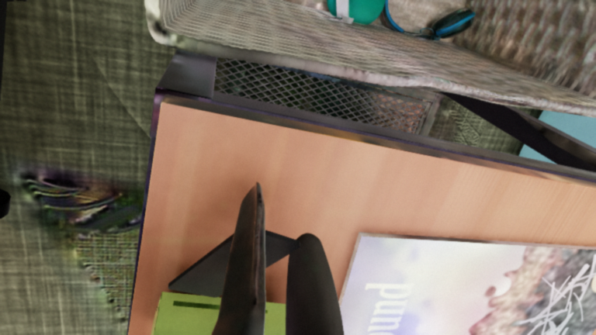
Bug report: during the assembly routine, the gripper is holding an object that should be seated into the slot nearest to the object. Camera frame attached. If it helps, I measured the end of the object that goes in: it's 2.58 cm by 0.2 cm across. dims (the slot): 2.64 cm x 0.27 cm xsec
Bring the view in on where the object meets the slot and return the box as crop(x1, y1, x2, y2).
crop(70, 85, 320, 335)
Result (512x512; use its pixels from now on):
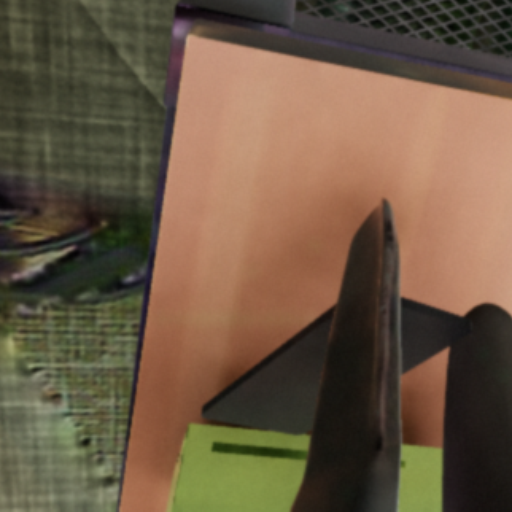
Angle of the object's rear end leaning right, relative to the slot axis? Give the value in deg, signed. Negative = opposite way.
17
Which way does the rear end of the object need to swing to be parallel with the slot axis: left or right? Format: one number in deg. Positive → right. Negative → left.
-17
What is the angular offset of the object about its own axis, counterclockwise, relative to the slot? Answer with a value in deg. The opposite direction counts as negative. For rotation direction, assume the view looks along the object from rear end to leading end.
2
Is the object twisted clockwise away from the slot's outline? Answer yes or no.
No
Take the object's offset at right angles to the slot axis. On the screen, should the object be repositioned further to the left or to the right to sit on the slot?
It should be repositioned further to the right.
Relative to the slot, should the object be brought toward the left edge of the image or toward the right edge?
It should be brought toward the right edge.
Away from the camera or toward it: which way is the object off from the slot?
toward
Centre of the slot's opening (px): [261, 451]
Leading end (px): [251, 423]
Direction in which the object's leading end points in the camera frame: [-0.63, 0.51, 0.59]
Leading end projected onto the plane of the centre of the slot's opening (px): [228, 475]
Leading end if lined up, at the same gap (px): [288, 398]
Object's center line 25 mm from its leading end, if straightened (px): [271, 377]
